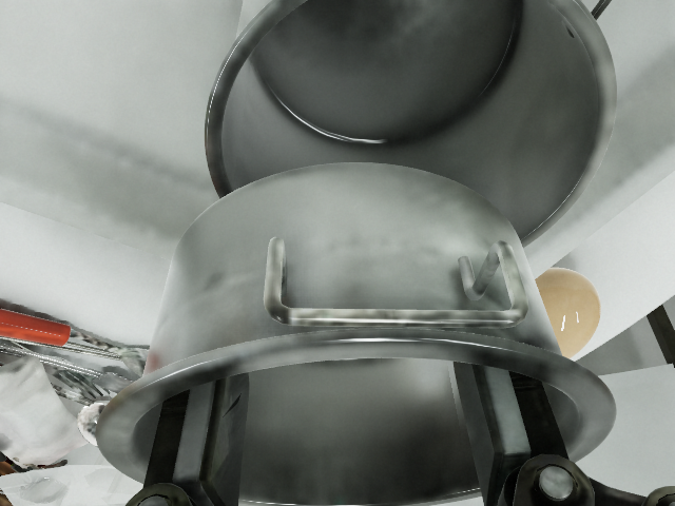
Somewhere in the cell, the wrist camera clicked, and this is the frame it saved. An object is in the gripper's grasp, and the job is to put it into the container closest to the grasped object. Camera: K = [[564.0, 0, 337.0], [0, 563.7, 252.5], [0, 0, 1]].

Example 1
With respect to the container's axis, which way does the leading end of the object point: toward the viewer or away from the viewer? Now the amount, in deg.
6 deg toward
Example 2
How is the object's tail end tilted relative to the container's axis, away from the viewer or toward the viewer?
Away
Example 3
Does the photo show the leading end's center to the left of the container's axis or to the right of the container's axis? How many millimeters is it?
18.5 mm left
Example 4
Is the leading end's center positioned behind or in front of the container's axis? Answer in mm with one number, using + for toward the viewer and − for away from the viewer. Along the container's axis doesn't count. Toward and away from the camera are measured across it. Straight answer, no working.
-22.5
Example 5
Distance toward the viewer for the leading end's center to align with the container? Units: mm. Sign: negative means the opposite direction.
+22.5
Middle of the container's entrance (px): (407, 161)
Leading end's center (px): (346, 276)
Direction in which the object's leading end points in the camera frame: [-0.03, -0.80, 0.60]
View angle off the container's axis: 39 deg
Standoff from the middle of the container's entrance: 14.7 mm
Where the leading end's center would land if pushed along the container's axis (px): (343, 235)
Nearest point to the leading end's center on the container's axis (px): (415, 201)
